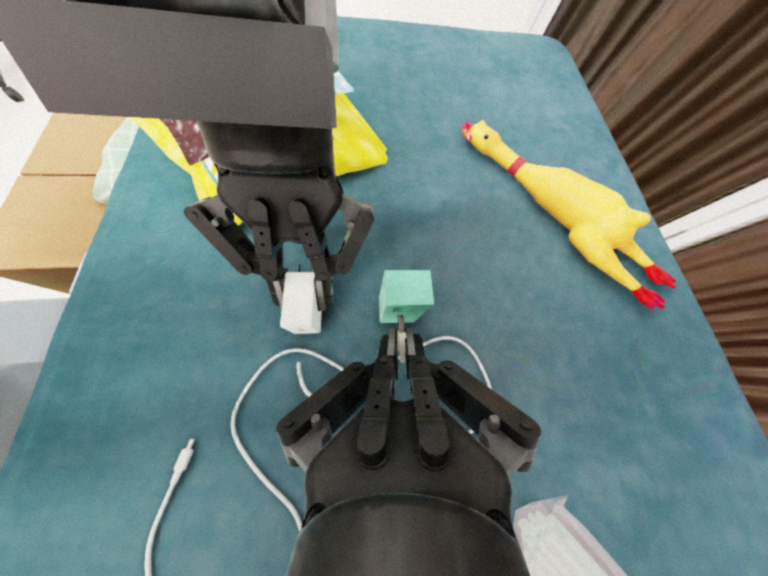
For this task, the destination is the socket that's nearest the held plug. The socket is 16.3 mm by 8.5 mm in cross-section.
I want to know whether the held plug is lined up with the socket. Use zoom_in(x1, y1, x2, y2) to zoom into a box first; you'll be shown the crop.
zoom_in(370, 270, 470, 370)
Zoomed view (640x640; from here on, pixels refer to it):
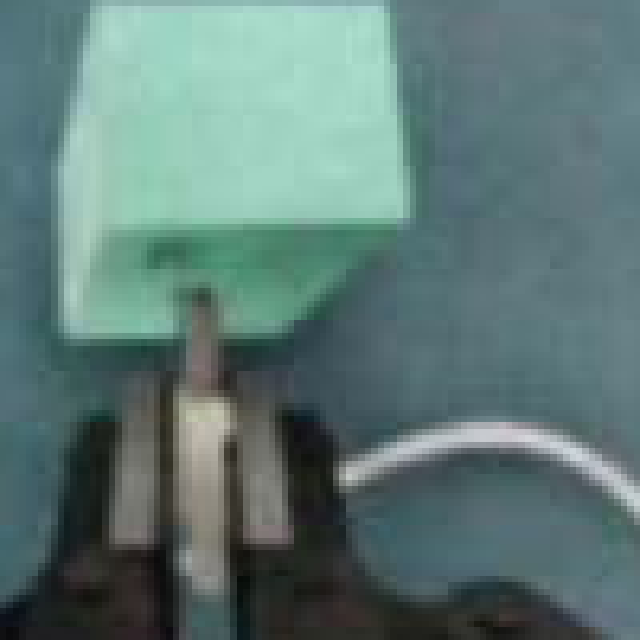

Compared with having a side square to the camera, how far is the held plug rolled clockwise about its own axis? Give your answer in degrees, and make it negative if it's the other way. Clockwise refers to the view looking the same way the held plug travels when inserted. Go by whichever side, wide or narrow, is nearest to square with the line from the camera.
5

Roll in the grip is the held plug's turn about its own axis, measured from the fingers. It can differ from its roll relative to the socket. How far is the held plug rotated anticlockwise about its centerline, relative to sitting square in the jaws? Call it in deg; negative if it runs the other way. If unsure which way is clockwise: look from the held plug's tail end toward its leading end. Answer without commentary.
-6

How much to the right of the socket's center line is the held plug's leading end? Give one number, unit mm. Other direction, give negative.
2

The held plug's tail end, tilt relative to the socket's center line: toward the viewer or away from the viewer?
away

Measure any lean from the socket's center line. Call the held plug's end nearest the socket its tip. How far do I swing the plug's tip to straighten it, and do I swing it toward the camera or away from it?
20°, away from the camera

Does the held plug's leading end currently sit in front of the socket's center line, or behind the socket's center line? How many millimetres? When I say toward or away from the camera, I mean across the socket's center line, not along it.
Can't tell exactly from this view: somewhere between 14 mm in front and 1 mm behind. I'd look again from closer, or from another side.

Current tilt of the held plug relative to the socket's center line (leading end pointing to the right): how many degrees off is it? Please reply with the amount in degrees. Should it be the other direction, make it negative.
1

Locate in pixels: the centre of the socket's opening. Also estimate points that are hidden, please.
(180,252)

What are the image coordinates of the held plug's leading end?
(196,295)

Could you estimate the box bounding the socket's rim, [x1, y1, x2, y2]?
[140, 236, 223, 267]

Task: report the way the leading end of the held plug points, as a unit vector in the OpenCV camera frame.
[-0.04, -1.00, -0.03]

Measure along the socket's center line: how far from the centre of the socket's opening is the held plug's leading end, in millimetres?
6 mm

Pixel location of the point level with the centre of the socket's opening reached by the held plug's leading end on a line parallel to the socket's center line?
(193,247)

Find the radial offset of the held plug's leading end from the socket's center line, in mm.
3
